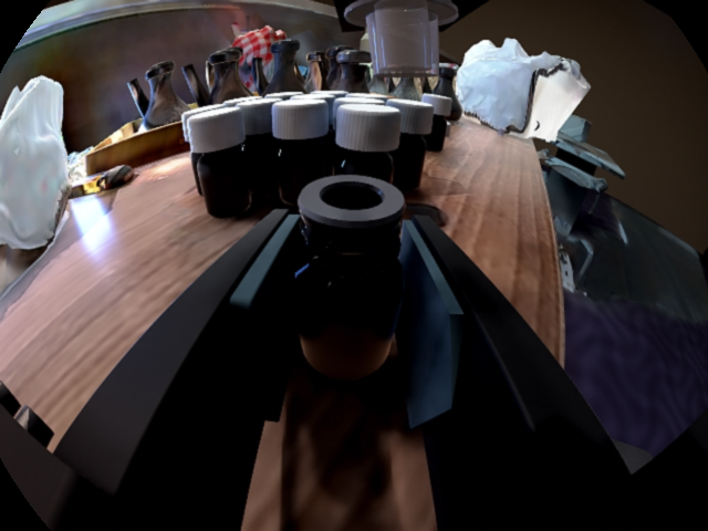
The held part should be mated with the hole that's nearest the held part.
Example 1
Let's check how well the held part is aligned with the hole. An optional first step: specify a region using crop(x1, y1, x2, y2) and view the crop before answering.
crop(210, 0, 560, 350)
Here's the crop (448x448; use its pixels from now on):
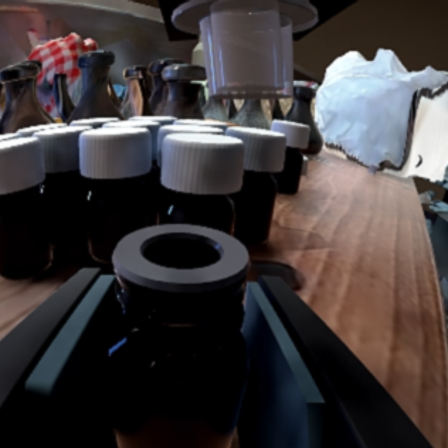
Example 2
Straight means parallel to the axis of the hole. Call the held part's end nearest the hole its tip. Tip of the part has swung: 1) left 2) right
2
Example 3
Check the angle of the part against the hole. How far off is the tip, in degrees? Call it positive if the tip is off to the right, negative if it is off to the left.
+8°
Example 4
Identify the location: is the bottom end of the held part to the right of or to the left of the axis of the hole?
right
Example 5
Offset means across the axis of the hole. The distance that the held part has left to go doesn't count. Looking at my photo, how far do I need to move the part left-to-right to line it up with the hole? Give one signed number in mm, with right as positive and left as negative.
-7 mm
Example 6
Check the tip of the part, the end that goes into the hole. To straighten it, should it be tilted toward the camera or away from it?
Away from it
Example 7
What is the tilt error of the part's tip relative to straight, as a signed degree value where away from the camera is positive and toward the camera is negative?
-6°
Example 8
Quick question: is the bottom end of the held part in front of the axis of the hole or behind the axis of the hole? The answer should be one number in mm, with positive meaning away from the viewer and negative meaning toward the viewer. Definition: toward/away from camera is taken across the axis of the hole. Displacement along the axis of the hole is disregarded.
1
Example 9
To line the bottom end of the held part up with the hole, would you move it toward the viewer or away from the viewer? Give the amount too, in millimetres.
1 mm toward
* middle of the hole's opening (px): (181,249)
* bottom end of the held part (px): (251,96)
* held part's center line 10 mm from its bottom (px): (245,21)
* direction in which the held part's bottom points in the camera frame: [0.08, 0.83, 0.56]
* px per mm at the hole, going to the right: 7.3
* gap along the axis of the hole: 21 mm
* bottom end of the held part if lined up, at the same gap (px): (189,91)
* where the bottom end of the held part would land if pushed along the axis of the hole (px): (234,250)
